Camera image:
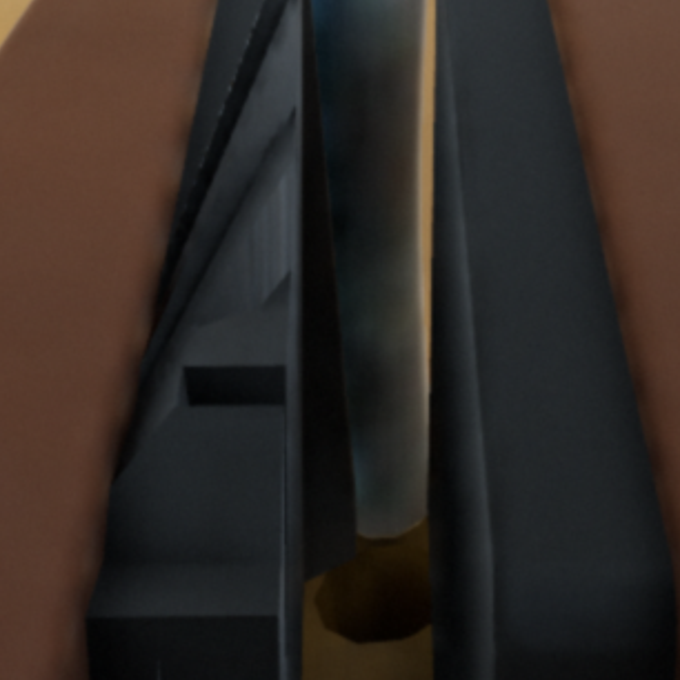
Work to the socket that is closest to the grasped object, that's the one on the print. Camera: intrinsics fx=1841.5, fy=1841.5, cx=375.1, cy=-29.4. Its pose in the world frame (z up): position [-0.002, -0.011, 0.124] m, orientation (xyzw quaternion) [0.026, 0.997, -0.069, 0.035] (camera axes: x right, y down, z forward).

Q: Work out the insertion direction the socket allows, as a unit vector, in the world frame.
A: [-0.05, 0.84, -0.55]
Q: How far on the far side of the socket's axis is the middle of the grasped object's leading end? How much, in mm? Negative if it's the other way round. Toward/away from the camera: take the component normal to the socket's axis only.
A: +3
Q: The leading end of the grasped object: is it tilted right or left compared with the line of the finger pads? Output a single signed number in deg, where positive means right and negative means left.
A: +1
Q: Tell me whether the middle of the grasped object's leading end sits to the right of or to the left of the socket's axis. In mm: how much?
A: 0 mm
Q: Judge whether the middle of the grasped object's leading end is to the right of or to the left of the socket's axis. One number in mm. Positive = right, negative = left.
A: 0
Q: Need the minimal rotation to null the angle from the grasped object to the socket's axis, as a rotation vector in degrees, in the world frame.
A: [1, 3, 5]
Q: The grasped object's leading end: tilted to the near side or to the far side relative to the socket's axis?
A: far side
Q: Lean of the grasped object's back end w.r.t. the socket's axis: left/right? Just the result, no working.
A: right
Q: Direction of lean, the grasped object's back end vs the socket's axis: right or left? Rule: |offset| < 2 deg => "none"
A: right
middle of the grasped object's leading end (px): (382, 517)
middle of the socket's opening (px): (385, 592)
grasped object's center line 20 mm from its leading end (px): (371, 119)
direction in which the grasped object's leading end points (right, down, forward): [0.02, 0.90, 0.44]
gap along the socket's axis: 2 mm
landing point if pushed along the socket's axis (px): (386, 544)
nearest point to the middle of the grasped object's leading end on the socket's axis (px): (380, 565)
